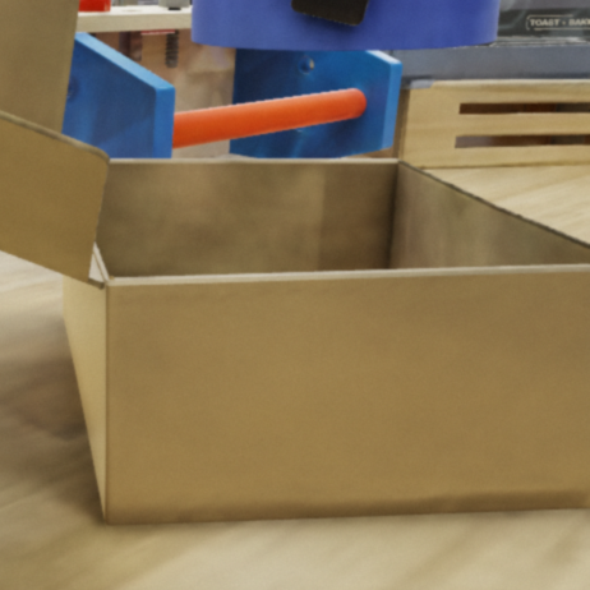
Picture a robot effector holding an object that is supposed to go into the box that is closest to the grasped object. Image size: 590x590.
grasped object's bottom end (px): (339, 38)
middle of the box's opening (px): (282, 206)
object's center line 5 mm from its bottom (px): (340, 23)
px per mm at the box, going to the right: 3.0
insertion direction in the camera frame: [-0.02, 0.95, 0.30]
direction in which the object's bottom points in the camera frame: [0.02, 0.95, 0.30]
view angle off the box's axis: 77 degrees
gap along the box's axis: 55.0 mm
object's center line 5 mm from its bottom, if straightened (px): (340, 23)
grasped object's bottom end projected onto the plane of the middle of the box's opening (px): (325, 193)
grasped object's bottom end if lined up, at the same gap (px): (295, 42)
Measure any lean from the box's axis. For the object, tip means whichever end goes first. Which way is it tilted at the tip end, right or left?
right
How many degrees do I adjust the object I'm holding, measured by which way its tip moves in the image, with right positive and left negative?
-2°
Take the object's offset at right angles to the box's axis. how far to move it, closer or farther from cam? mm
closer, 26.1 mm
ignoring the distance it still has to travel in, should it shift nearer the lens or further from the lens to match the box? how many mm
nearer the lens, 26.1 mm
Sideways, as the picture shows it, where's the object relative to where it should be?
Too far right
